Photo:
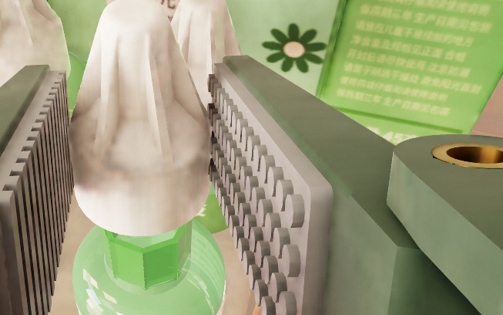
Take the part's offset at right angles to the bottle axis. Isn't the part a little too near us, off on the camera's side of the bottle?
Yes

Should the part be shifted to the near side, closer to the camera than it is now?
No

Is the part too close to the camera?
Yes.

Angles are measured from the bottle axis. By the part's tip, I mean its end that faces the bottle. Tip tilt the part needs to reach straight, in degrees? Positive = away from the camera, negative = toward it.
+5°
